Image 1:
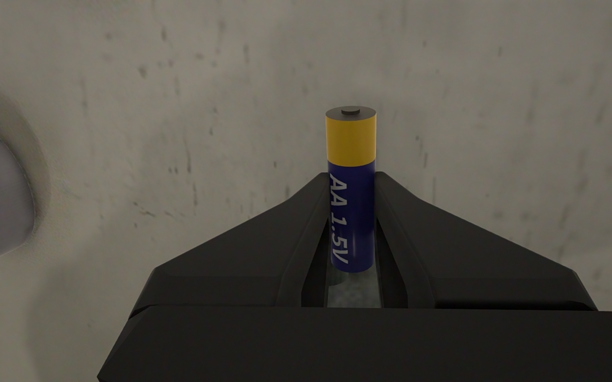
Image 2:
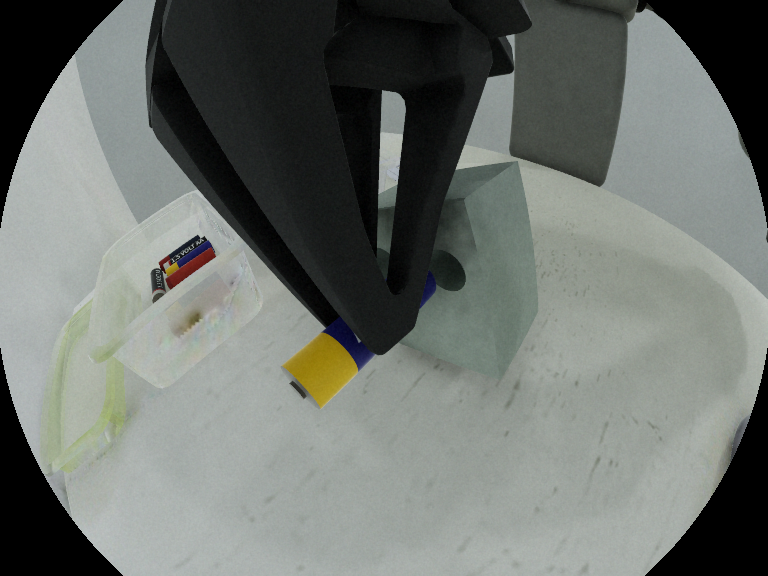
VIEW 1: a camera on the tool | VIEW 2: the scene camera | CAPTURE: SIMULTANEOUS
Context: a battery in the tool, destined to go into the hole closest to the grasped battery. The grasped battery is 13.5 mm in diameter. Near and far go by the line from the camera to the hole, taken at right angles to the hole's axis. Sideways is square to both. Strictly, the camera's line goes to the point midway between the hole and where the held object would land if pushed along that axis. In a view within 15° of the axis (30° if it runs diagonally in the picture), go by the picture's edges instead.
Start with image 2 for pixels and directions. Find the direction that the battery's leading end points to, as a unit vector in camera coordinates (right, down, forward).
[0.62, -0.53, 0.57]
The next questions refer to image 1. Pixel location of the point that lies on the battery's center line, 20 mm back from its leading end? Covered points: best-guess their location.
[351, 205]
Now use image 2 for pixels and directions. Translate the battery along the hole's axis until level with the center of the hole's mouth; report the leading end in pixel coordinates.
[424, 273]
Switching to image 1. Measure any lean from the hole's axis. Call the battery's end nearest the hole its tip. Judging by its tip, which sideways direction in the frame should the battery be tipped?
Left
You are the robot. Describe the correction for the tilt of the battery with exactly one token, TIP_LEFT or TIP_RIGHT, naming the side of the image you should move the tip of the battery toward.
TIP_LEFT
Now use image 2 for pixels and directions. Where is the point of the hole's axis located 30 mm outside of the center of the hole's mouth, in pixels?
[375, 336]
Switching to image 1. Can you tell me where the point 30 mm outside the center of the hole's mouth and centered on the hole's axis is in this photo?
[330, 185]
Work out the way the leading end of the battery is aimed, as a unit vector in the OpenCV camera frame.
[0.06, 0.89, 0.45]
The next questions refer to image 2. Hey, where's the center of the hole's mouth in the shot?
[444, 271]
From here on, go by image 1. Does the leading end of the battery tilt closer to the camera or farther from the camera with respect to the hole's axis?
Farther
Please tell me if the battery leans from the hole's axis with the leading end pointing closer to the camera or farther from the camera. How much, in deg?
3.3 deg farther
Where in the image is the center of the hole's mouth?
[325, 271]
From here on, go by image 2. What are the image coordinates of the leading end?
[418, 279]
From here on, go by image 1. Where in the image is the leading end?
[352, 260]
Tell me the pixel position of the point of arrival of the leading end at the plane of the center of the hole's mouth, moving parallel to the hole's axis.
[351, 269]
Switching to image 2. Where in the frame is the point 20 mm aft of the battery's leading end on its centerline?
[378, 316]
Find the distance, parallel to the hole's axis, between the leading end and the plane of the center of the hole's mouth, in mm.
3 mm
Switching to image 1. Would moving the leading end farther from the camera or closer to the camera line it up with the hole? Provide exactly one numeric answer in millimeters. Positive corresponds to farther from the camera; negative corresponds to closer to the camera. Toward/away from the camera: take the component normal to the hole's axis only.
-3
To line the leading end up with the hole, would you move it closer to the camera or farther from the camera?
Closer
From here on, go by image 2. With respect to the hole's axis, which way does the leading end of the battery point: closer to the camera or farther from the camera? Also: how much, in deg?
5.7 deg farther
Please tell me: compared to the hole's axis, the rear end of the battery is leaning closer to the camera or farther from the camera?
Closer
